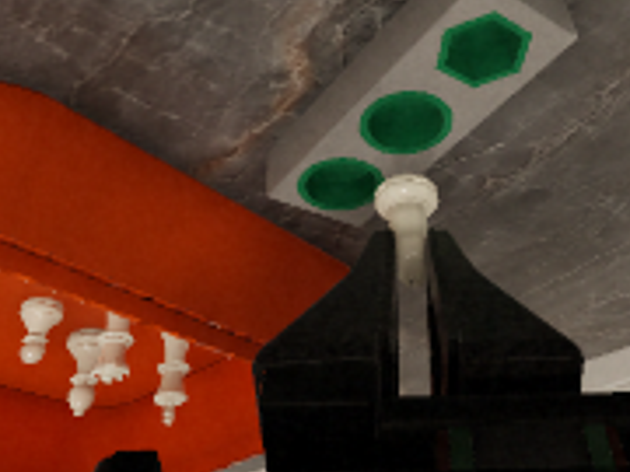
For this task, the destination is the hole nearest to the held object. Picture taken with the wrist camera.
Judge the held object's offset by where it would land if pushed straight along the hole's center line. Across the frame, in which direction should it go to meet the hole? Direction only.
right

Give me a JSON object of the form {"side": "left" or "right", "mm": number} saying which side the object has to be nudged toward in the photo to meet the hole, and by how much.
{"side": "right", "mm": 2.7}

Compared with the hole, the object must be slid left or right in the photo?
Right

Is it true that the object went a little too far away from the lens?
Yes
